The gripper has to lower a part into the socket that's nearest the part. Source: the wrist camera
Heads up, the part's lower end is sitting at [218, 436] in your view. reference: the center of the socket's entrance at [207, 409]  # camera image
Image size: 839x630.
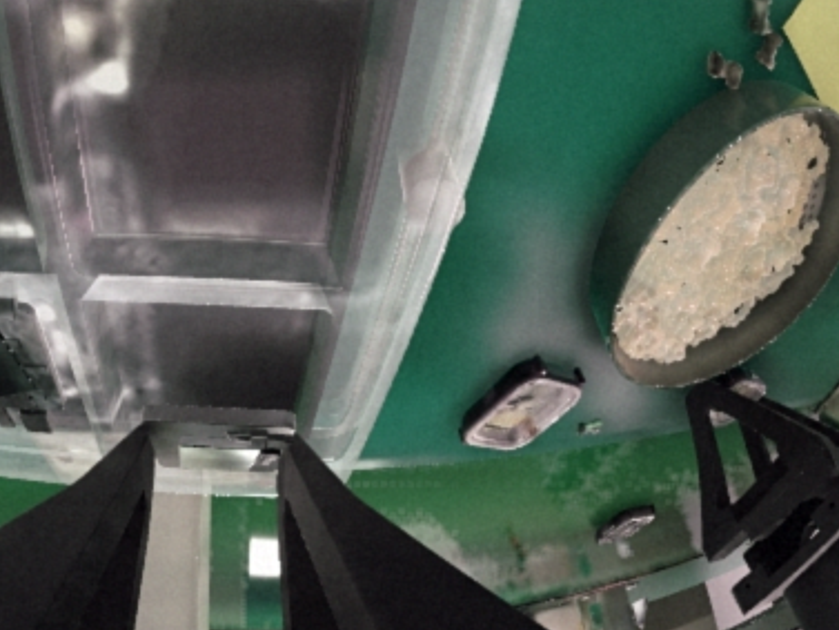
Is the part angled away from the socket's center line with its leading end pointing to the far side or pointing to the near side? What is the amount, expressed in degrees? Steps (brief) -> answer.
If it were straight, the part would be seen about 59° from end-on
It's seen about 73° from end-on
Its back end leans 73 - 59 = 14° to the far side, so its leading end points to the near side
Answer: Near side, 14°

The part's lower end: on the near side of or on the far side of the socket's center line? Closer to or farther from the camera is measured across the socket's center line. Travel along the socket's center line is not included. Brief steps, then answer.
Leading end at [218, 436], socket at [207, 409]
Gap along the axis ≈ 5.7 mm
Pushed straight in, it lands at [219, 414]
Its miss has a component of 4.7 px to the far side
Scale that way ≈ 2.5 px/mm
Offset = 4.7 / 2.5 = 1.9 mm
Answer: Far side

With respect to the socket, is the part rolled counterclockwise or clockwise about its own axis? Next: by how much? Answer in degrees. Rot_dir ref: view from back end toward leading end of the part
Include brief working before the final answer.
Across its leading end, its midline runs from [151, 432] to [284, 439]
Matched to the socket, that would run from [151, 432] to [284, 439]
So it's rolled about 0°
Answer: 0°

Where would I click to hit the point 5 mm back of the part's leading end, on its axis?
[217, 458]
